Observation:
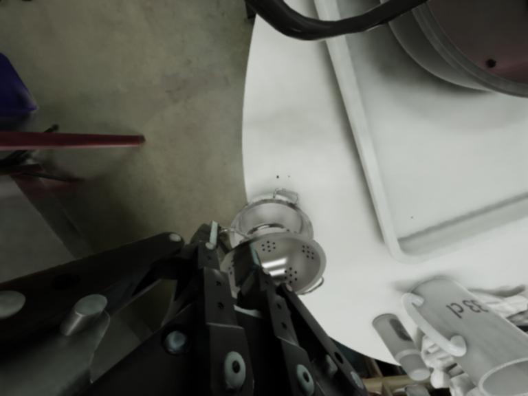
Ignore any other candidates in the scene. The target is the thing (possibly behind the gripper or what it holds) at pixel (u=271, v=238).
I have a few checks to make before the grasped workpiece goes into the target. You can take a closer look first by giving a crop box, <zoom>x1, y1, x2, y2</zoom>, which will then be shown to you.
<zoom>190, 170, 340, 320</zoom>
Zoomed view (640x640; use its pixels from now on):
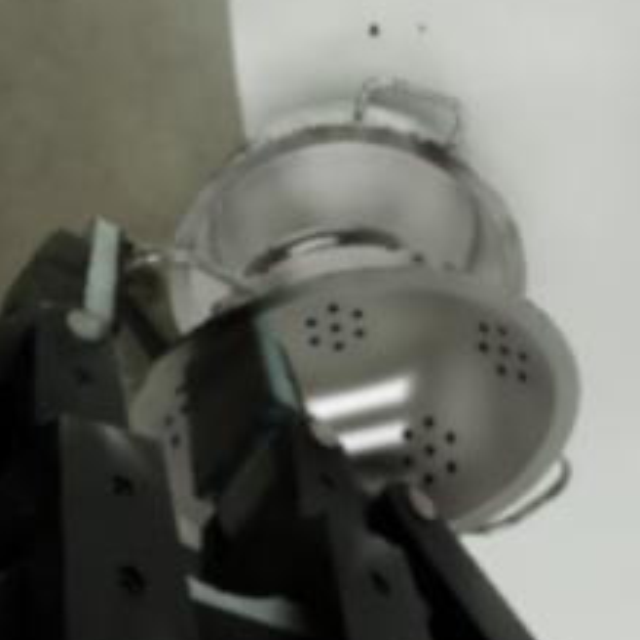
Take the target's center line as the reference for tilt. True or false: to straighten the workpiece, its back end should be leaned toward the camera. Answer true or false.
true
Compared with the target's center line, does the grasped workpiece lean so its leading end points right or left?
left
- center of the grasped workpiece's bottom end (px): (332, 308)
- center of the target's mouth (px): (346, 291)
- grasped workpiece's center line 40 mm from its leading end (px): (358, 443)
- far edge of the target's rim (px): (348, 418)
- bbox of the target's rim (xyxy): [185, 142, 507, 417]
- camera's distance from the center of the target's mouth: 19.1 cm
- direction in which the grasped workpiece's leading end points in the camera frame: [-0.12, -0.49, 0.87]
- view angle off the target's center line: 34°
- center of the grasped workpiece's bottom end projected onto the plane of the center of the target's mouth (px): (332, 291)
